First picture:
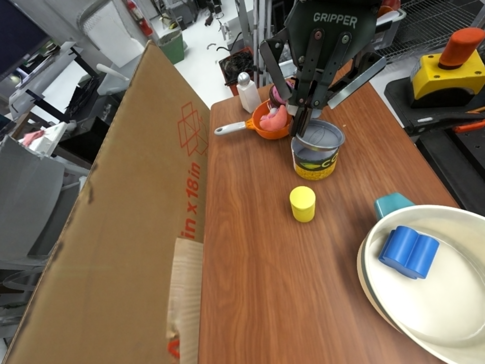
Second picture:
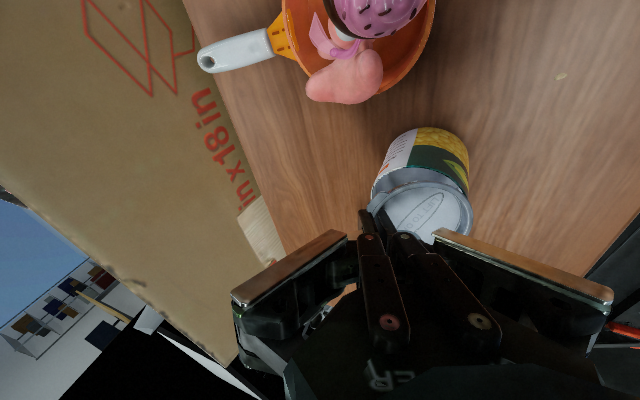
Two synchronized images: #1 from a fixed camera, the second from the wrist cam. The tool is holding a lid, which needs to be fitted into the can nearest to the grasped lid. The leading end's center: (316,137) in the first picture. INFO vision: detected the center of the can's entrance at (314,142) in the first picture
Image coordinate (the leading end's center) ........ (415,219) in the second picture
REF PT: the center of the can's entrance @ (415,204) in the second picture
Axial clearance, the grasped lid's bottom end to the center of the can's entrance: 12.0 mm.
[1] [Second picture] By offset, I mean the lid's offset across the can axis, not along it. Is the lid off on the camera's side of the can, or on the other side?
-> the other side

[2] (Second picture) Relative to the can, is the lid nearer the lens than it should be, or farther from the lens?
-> Farther

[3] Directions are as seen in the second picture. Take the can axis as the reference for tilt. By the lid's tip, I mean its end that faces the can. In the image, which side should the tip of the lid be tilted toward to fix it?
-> Right

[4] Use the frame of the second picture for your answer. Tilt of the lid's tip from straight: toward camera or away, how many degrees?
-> Away, 13°

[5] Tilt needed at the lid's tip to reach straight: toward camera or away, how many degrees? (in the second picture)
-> Toward, 13°
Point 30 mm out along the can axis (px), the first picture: (315,127)
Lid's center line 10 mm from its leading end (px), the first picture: (319,131)
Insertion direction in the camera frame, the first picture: [0.31, 0.47, 0.83]
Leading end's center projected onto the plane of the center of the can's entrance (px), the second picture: (417,207)
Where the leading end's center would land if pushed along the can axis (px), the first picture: (316,143)

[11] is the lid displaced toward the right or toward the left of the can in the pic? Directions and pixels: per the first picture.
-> toward the right
